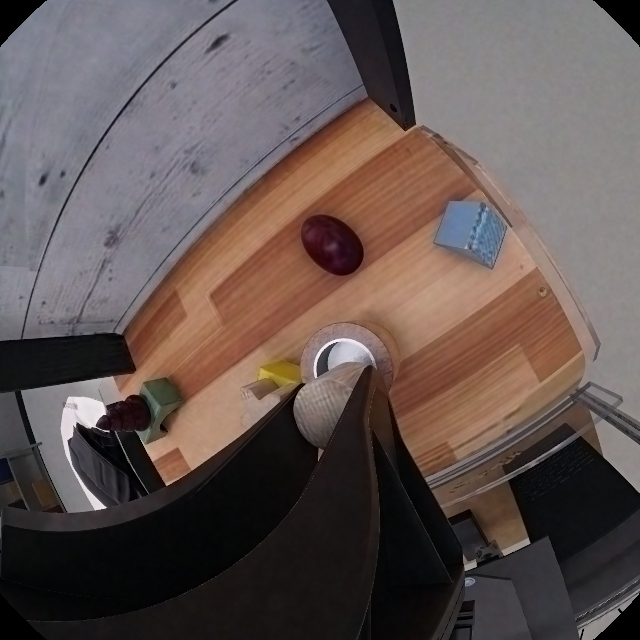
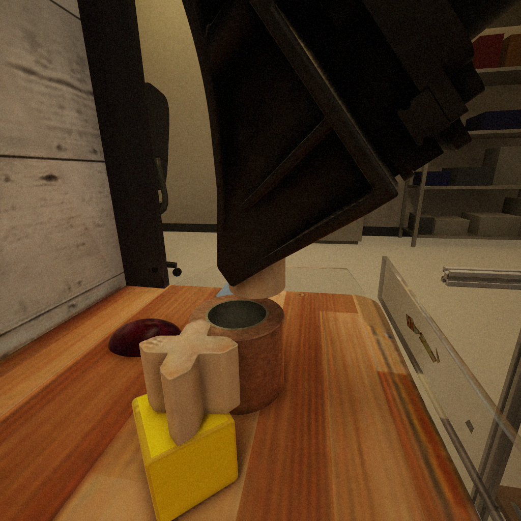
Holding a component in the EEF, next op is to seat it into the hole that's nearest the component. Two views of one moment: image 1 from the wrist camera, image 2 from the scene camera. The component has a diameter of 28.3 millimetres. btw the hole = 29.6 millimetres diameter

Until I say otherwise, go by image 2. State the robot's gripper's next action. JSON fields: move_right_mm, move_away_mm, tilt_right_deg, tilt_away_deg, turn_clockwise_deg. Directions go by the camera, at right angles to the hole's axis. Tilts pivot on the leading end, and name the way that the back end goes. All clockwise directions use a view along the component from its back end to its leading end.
{"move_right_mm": -10.6, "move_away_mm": -1.2, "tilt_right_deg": 1, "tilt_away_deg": 4, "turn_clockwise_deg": 0}
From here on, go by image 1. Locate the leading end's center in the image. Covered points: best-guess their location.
[354, 392]
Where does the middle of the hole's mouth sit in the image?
[344, 371]
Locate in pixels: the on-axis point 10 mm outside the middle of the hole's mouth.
[338, 375]
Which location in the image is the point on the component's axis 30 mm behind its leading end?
[328, 417]
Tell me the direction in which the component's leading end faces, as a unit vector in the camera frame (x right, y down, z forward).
[0.41, -0.07, 0.91]
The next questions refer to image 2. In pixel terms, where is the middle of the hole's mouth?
[237, 313]
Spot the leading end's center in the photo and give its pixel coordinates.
[257, 285]
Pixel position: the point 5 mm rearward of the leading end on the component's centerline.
[256, 276]
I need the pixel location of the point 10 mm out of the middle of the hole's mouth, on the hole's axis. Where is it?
[236, 295]
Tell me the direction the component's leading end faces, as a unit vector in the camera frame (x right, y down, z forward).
[0.03, 0.93, 0.36]
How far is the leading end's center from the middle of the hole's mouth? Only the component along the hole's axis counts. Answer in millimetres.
14 mm
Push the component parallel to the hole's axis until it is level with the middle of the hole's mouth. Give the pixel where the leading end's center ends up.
[257, 311]
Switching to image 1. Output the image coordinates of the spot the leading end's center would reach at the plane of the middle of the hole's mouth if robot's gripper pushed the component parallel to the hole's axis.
[361, 384]
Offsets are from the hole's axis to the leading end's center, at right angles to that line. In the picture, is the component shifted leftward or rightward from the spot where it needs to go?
It's shifted rightward.
